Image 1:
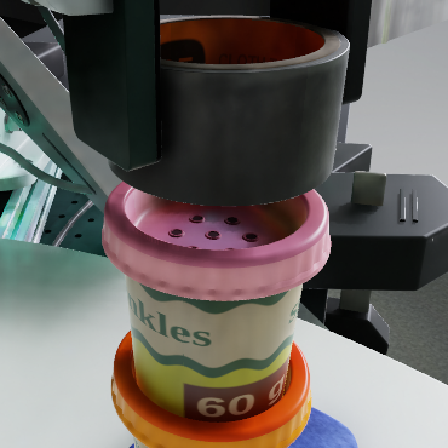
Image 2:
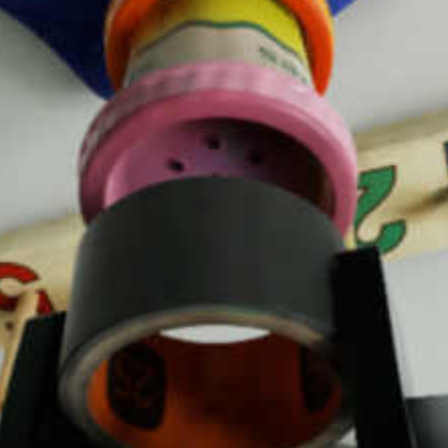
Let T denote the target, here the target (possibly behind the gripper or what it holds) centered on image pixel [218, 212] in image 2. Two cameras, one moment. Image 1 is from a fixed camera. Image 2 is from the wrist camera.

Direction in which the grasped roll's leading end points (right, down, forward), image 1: [0.04, 0.90, 0.44]

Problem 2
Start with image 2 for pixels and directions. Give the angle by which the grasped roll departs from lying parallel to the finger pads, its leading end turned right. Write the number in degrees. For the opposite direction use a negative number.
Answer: 0
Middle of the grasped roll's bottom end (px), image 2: x=214, y=275
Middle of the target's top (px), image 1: x=212, y=200
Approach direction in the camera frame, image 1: [0.06, 0.91, 0.42]
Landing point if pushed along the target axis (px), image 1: x=216, y=207
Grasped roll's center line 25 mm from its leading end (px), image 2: x=215, y=399

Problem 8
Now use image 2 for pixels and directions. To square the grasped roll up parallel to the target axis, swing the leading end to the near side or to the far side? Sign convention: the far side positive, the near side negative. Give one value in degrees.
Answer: 1

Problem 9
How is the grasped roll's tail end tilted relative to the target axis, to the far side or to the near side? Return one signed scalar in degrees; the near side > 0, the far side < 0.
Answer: -1
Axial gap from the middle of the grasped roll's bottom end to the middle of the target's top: 12 mm
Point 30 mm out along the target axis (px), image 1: x=213, y=69
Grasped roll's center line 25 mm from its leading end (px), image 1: x=221, y=40
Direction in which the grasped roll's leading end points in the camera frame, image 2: [-0.05, -0.72, 0.69]
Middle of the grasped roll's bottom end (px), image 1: x=217, y=157
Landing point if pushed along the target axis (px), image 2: x=215, y=227
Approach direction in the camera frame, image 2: [-0.04, -0.70, 0.71]

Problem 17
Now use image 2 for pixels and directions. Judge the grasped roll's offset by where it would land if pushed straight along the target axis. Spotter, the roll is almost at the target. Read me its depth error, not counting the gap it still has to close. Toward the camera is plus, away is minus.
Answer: -4 mm

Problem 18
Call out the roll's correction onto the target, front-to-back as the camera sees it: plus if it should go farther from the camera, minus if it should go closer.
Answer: -4 mm
